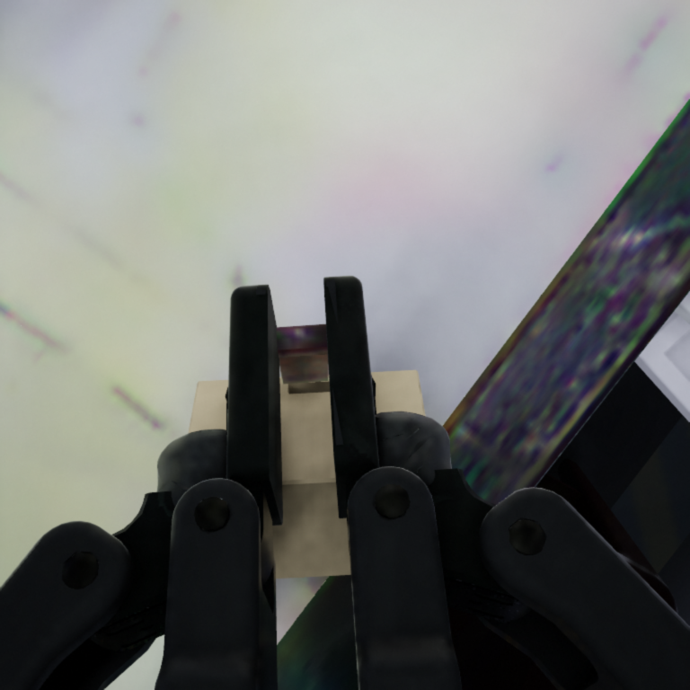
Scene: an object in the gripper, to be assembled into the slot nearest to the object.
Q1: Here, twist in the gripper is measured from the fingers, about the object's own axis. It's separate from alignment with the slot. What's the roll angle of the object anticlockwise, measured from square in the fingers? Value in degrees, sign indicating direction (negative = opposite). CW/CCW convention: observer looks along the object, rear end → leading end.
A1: 1
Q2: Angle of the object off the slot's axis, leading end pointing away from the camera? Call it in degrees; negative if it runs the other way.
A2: 24
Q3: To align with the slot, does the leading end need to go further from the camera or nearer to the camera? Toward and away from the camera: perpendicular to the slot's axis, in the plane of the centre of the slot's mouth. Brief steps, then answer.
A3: Leading end at (305, 378), slot at (313, 387)
Gap along the axis ≈ 4.5 mm
Pushed straight in, it lands at (306, 394)
Its miss has a component of 6.4 px nearer to the camera
Scale that way ≈ 3.0 px/mm
Offset = 6.4 / 3.0 = 2.1 mm
=> Further
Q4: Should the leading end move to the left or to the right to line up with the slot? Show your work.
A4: Leading end at (305, 378), slot at (313, 387)
Gap along the axis ≈ 4.5 mm
Pushed straight in, it lands at (306, 394)
Its miss has a component of 7.6 px to the left
Scale that way ≈ 4.55 px/mm
Offset = 7.6 / 4.55 = 1.7 mm
=> Right
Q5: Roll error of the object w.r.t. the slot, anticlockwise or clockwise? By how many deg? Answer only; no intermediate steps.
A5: Anticlockwise, 3°
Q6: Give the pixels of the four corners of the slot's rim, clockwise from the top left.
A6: (288, 383), (339, 380), (340, 391), (287, 394)
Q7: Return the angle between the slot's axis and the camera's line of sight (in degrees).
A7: 49°
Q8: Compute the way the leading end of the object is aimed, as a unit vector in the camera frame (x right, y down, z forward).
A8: [-0.01, 0.47, 0.88]
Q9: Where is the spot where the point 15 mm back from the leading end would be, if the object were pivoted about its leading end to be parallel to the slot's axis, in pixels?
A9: (300, 322)
